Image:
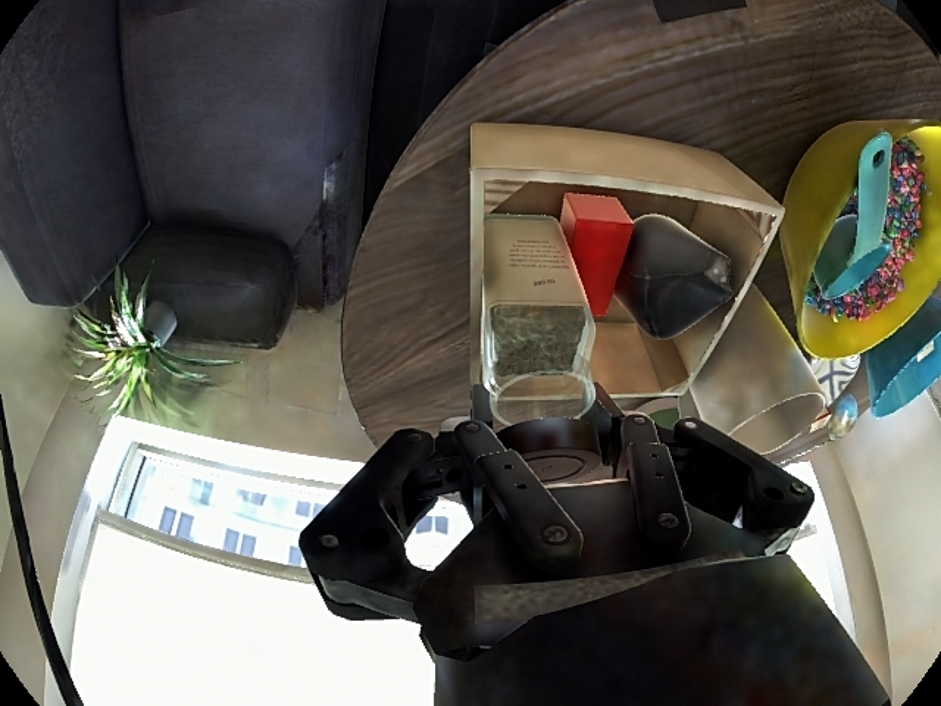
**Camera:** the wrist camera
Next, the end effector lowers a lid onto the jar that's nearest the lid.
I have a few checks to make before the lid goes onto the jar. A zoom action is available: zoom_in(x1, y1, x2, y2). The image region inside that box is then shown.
zoom_in(450, 350, 630, 530)
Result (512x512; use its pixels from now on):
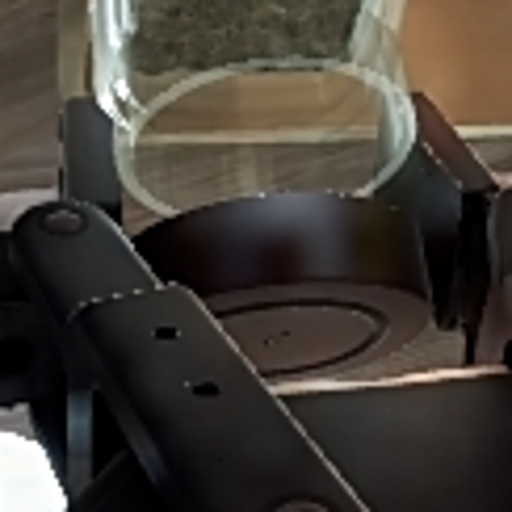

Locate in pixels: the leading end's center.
[267, 261]

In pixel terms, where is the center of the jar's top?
[267, 152]

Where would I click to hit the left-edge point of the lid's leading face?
[114, 278]

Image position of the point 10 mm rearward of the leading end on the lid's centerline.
[273, 326]

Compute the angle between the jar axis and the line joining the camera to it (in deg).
57

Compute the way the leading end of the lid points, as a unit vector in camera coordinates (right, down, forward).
[-0.01, -0.80, 0.60]

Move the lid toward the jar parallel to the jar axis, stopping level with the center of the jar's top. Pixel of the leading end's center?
[264, 242]

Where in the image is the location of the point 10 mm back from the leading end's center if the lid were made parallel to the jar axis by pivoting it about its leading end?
[274, 324]

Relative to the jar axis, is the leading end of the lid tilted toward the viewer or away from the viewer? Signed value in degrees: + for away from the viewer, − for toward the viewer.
-4

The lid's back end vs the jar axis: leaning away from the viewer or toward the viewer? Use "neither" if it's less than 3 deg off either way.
Away

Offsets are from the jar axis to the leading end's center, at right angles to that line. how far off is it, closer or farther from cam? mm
farther, 23.6 mm

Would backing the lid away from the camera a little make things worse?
Yes

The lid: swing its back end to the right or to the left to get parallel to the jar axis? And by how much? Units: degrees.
1 deg right

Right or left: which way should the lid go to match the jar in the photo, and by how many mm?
Right, 2.0 mm

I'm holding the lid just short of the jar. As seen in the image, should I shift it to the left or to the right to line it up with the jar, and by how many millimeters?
To the right, 2.0 mm

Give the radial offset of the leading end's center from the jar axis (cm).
2.37
